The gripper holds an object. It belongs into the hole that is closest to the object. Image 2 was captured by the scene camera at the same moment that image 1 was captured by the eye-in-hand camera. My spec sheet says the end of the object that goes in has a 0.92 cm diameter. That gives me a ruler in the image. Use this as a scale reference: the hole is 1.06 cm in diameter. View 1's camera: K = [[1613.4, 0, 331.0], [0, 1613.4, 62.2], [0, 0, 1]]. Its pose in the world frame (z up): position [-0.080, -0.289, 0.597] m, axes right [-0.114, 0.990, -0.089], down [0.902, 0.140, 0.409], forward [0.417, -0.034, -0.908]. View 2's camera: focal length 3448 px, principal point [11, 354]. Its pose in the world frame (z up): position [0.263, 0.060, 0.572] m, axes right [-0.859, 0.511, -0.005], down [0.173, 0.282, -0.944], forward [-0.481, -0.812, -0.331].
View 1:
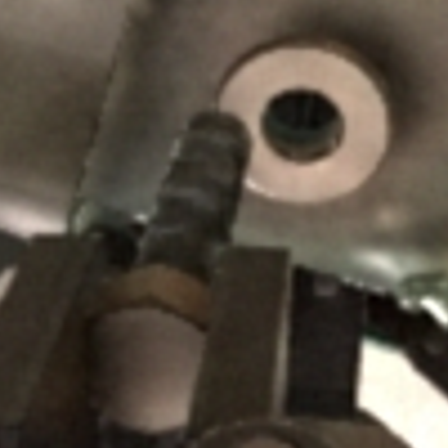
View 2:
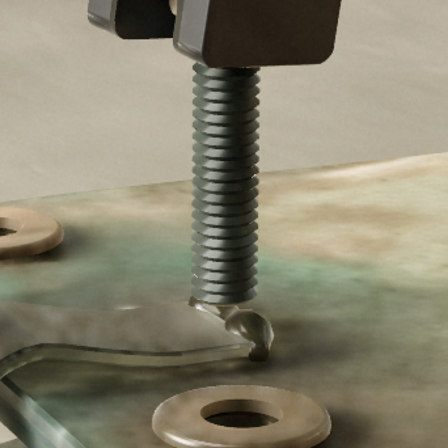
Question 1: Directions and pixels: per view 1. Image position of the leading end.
[217, 139]
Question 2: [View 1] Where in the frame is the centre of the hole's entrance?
[302, 126]
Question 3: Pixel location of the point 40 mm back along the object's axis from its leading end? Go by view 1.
[160, 330]
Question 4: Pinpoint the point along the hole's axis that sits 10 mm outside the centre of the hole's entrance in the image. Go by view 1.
[293, 162]
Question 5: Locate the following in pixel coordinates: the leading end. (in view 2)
[224, 297]
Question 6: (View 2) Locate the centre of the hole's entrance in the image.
[241, 413]
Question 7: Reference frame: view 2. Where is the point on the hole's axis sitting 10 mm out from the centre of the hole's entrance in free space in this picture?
[242, 343]
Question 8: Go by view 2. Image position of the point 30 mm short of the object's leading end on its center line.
[226, 84]
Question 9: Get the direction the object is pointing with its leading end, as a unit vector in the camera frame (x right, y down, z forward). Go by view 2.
[0.01, 0.94, 0.35]
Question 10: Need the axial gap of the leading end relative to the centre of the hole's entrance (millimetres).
13 mm
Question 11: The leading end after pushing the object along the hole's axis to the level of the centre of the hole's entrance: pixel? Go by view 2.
[222, 389]
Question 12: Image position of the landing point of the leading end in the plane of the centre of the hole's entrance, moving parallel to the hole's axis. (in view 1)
[232, 93]
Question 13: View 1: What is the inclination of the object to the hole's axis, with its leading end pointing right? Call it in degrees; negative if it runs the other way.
-1
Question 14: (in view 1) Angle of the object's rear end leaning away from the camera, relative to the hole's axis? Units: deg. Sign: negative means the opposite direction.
1
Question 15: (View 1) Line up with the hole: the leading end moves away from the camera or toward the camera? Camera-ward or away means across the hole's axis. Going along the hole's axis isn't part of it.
Away
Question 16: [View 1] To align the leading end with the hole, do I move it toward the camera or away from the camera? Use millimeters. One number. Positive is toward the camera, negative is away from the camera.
-2
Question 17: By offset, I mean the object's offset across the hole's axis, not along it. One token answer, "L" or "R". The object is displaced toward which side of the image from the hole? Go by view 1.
L
